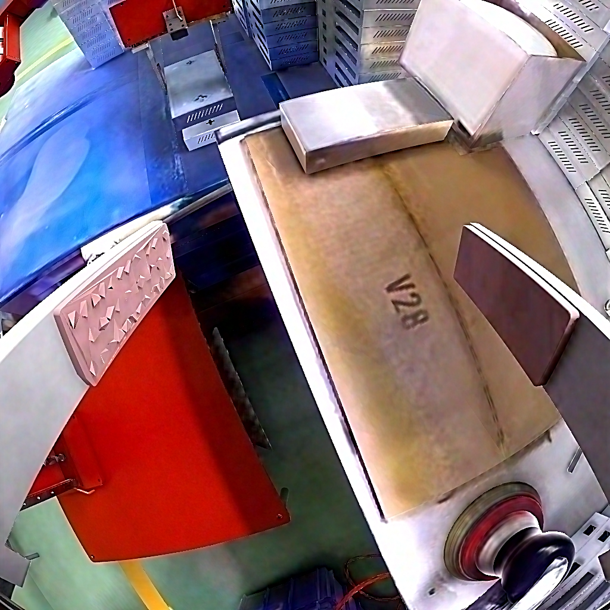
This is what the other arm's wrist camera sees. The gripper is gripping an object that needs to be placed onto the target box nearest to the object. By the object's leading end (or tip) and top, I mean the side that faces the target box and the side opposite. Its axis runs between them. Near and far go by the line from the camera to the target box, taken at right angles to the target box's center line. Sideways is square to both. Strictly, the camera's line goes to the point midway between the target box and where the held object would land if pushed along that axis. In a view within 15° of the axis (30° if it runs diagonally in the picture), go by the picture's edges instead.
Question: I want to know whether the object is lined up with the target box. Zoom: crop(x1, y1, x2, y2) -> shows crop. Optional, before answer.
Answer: crop(130, 20, 270, 160)
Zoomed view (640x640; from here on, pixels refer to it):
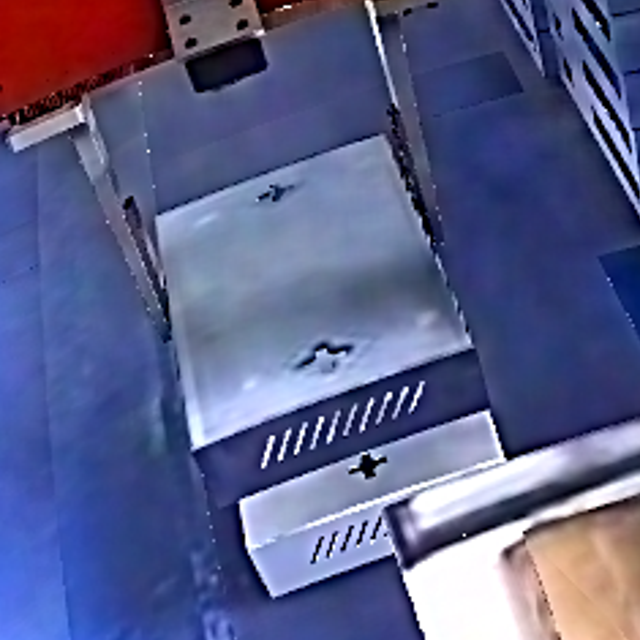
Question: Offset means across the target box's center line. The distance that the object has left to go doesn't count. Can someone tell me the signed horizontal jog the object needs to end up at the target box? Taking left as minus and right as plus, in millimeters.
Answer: +3.2 mm
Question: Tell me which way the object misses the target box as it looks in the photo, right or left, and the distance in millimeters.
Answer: Left, 3.2 millimeters
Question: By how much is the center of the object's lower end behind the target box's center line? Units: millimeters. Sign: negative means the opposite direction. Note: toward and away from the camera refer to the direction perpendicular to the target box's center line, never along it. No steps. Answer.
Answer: -6.6
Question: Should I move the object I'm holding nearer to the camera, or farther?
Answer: I should move it farther.
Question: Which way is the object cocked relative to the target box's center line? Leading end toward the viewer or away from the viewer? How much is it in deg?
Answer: 2 deg toward
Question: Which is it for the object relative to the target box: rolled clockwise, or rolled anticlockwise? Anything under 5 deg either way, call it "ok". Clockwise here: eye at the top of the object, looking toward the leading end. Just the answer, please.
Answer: ok
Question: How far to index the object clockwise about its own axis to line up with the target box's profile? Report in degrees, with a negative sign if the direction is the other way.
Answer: 2
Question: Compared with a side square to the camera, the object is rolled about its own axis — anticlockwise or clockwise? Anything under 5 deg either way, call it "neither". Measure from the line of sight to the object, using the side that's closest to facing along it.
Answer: neither
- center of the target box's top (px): (339, 364)
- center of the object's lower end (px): (315, 327)
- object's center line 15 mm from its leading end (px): (304, 296)
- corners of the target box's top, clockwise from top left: (204, 294), (422, 217), (506, 458), (245, 550)
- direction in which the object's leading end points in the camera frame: [0.02, 0.23, 0.97]
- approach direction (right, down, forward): [0.02, 0.19, 0.98]
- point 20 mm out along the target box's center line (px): (325, 326)
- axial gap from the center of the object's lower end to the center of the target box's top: 26.4 mm
